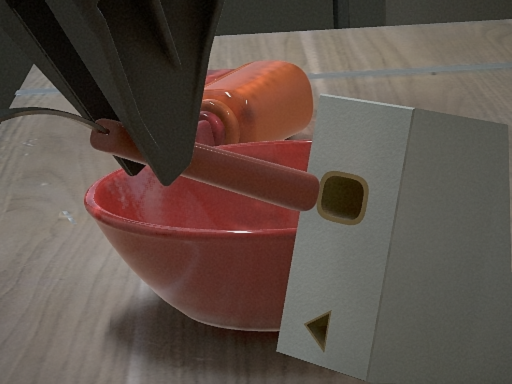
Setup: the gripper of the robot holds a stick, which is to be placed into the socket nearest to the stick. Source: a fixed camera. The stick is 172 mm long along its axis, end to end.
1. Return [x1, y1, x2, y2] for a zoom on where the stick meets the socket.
[120, 40, 430, 350]
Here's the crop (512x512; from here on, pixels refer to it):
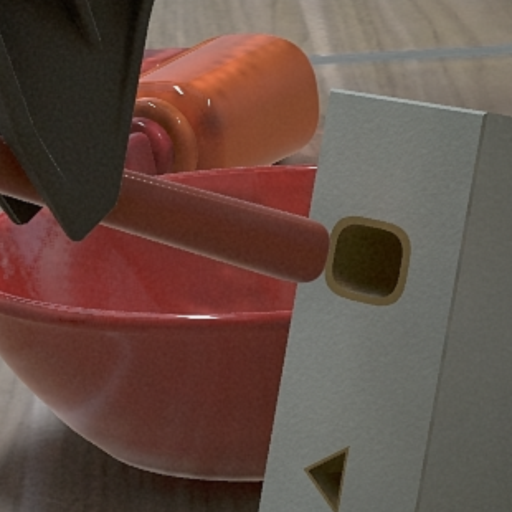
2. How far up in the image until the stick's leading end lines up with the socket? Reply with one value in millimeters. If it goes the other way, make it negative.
-0.1
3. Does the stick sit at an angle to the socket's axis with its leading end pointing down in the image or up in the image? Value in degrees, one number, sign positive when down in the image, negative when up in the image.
+6
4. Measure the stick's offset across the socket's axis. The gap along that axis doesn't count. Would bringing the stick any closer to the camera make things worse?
No
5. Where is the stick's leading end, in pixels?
(304, 251)
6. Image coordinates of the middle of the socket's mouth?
(367, 260)
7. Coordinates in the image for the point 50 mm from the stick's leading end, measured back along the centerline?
(118, 201)
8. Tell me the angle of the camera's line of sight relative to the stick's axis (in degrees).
48°
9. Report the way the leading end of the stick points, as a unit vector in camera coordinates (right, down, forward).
[0.74, 0.20, 0.65]
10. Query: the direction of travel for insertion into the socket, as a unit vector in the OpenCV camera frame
[0.77, 0.10, 0.63]
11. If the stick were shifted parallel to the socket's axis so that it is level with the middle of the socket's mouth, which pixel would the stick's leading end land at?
(362, 259)
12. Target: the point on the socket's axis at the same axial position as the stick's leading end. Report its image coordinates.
(309, 253)
